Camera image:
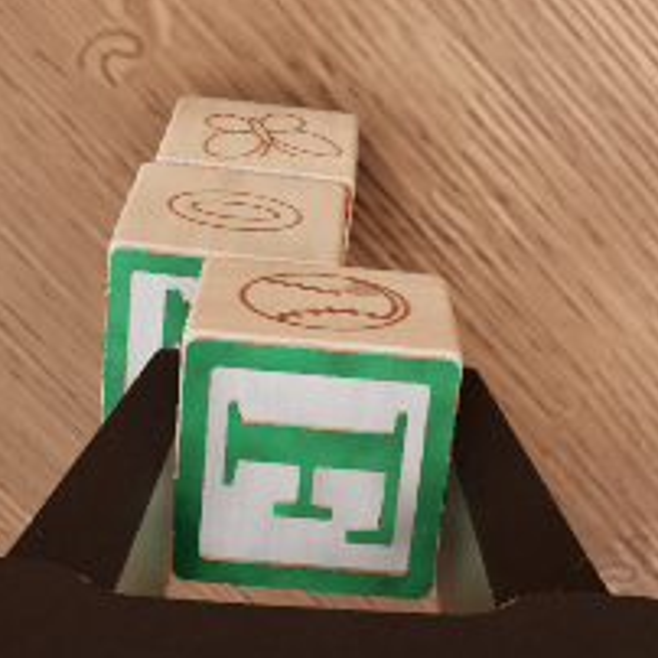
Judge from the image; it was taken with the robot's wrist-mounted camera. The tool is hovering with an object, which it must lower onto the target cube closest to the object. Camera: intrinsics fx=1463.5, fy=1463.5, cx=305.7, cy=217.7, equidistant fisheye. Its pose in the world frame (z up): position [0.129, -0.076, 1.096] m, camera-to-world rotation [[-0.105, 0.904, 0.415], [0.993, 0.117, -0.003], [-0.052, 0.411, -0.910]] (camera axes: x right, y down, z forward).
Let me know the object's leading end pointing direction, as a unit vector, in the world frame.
[0.16, -0.01, -0.99]
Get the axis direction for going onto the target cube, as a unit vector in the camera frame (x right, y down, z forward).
[0.05, -0.41, 0.91]
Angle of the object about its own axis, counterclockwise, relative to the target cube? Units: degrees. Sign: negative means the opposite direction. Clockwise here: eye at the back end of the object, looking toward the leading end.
+1.5
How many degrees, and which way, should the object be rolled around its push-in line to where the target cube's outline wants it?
1.5° clockwise.
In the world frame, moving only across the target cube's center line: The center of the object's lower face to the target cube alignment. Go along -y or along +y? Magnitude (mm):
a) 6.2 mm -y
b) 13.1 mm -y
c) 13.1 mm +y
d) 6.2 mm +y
b
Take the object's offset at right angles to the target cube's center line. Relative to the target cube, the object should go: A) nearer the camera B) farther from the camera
B
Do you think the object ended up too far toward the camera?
Yes
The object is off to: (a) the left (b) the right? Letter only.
b
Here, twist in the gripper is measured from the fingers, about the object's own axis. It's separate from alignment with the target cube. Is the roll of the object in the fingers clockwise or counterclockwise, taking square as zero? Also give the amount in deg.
1.5° clockwise
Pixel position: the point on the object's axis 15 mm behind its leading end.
x=313, y=421
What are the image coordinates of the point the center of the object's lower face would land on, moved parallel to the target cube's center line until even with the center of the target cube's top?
x=317, y=355
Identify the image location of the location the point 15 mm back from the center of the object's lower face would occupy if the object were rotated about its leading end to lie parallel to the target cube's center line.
x=309, y=438
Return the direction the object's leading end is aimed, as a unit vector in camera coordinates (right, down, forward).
[0.02, -0.27, 0.96]
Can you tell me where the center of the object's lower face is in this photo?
x=315, y=373
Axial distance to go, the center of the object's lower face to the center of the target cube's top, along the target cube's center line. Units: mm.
4.5 mm
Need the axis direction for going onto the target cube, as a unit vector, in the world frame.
[0.00, 0.00, -1.00]
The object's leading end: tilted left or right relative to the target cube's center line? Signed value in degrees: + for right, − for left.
-0.4
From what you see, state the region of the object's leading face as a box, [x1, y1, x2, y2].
[193, 253, 443, 486]
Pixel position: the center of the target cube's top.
x=214, y=360
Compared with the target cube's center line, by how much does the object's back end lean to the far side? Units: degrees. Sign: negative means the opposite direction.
-9.0
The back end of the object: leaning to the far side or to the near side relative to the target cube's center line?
near side
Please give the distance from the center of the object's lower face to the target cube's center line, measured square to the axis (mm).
13.4
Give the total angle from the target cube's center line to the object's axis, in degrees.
9.0
